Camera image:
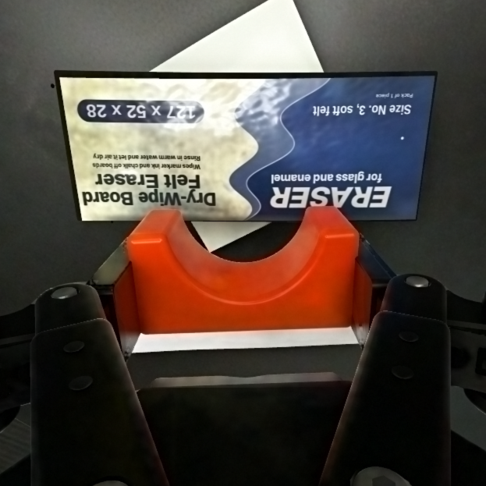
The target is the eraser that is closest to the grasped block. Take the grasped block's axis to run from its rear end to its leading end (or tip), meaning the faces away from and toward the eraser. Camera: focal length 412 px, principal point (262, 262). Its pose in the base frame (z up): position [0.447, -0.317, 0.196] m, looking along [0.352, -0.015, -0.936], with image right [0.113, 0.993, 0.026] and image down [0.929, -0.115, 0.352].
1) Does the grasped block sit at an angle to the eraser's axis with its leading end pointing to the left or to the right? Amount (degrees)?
1 degree left
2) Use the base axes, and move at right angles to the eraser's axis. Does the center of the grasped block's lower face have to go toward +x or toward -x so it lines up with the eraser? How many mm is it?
29.8 mm -x
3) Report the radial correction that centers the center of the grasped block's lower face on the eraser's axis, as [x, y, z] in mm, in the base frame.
[-29.8, 4.0, 0.0]
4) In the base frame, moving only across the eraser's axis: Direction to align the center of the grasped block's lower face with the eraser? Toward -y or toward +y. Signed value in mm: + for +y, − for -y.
4.0
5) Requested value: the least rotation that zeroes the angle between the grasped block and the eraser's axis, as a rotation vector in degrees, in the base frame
[1, -1, 0]
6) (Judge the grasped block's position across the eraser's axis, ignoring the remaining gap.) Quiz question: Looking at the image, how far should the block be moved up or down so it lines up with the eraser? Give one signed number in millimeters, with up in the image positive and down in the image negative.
+30.0 mm
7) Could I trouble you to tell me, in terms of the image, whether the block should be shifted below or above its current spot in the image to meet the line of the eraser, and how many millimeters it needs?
Above, 30.0 mm
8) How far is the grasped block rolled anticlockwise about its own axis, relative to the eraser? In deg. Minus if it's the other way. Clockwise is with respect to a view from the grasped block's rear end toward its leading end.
1
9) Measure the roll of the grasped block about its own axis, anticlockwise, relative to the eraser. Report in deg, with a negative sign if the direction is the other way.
1
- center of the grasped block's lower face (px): (244, 249)
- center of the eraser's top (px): (246, 151)
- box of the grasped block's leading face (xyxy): [148, 204, 337, 291]
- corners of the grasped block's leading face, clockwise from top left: (148, 208), (337, 204), (332, 286), (158, 291)
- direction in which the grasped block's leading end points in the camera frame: [-0.05, -0.36, 0.93]
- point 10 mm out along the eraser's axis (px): (245, 154)
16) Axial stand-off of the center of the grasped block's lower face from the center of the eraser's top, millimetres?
Hard to tell from nearly end-on: about 7 to 23 mm. A side view would help.
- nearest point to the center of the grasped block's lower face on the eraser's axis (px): (245, 157)
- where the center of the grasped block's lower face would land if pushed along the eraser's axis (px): (245, 234)
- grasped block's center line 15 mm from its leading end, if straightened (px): (244, 265)
